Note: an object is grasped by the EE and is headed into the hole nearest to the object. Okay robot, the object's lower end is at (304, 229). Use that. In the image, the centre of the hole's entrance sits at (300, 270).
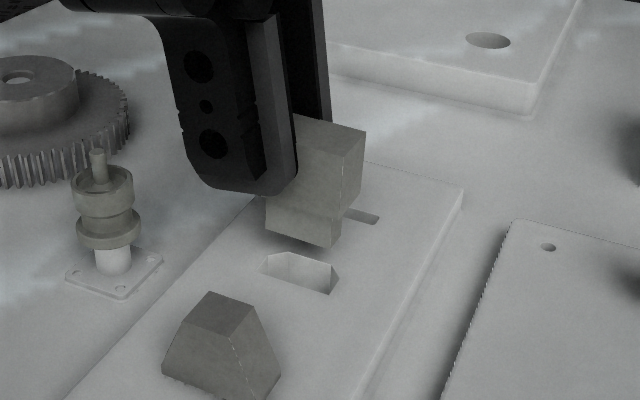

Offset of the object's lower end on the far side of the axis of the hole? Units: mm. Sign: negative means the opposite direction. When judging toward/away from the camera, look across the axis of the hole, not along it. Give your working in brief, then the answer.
Leading end at (304, 229), hole at (300, 270)
Gap along the axis ≈ 8.8 mm
Pushed straight in, it lands at (303, 259)
Its miss has a component of 10.6 px farther from the camera
Scale that way ≈ 2.66 px/mm
Offset = 10.6 / 2.66 = 4.0 mm
Answer: +4.0

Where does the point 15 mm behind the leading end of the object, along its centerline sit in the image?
(307, 174)

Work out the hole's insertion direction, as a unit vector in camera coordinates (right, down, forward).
[-0.04, 0.83, 0.56]

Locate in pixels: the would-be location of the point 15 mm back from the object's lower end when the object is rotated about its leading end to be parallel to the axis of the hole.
(306, 174)
